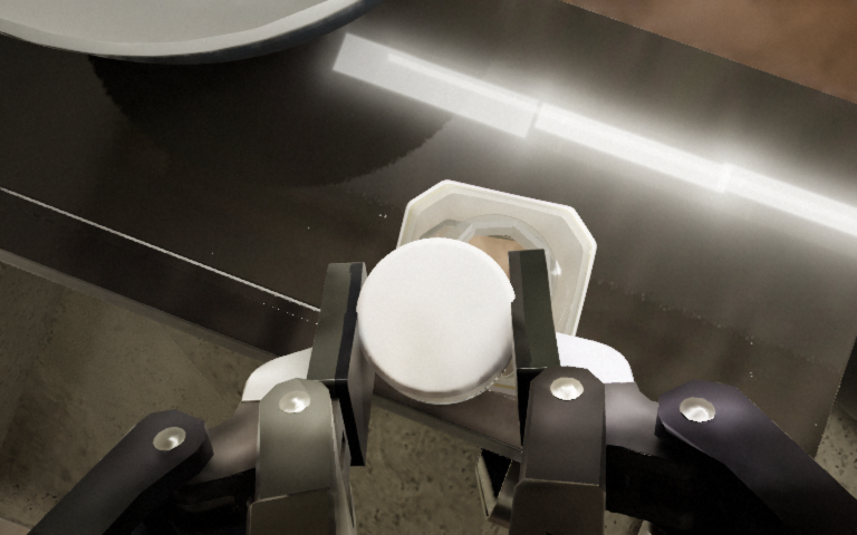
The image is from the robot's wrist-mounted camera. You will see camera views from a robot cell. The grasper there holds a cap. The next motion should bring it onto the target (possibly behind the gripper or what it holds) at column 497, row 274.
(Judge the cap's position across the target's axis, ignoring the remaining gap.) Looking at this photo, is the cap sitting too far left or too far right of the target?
It's sitting too far left.
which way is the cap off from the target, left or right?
left
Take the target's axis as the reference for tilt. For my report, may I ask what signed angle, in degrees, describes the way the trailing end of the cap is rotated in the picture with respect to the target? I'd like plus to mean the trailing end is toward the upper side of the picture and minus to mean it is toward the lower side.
+5°
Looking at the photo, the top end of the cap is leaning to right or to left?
left
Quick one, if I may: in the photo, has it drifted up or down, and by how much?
Down, 12.5 mm
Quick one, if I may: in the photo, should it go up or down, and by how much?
Up, 12.5 mm
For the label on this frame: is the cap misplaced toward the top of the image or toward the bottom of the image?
Bottom
